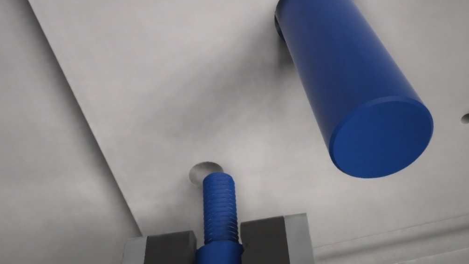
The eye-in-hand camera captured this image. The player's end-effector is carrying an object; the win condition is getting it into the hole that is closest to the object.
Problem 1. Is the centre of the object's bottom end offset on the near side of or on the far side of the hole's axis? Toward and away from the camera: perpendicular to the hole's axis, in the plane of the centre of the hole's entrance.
Near side
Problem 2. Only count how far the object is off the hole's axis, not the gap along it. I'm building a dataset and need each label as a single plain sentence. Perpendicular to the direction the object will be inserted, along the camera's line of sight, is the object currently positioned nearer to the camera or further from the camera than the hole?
It is positioned nearer to the camera.
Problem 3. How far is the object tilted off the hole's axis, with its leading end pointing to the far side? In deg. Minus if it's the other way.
-9
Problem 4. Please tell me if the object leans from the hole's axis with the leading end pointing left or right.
Right
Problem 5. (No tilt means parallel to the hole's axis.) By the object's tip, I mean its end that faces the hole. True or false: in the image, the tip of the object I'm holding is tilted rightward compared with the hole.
True
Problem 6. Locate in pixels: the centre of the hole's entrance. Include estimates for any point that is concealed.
(206, 175)
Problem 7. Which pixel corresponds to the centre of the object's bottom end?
(218, 181)
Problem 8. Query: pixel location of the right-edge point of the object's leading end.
(234, 180)
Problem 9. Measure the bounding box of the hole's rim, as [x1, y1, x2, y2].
[189, 162, 223, 187]
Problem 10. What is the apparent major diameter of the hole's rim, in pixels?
34 px
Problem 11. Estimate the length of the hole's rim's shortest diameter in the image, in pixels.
25 px
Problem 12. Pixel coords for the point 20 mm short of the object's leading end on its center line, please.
(222, 254)
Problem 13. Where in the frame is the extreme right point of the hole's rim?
(223, 173)
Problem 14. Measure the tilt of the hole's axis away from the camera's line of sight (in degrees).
43°
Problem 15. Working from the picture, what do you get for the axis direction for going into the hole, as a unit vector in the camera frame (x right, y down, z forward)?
[-0.11, -0.62, 0.78]
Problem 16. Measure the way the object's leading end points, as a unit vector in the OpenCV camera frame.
[-0.06, -0.74, 0.67]
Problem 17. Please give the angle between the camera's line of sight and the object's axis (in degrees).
54°
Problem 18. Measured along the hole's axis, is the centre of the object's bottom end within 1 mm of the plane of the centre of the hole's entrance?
No
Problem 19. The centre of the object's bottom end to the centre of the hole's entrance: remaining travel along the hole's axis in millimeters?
4.6 mm
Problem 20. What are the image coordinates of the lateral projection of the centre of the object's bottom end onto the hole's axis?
(207, 187)
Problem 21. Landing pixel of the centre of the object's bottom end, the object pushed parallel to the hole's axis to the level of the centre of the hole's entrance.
(217, 169)
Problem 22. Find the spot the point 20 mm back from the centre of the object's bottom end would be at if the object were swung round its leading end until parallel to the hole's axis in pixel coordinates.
(226, 245)
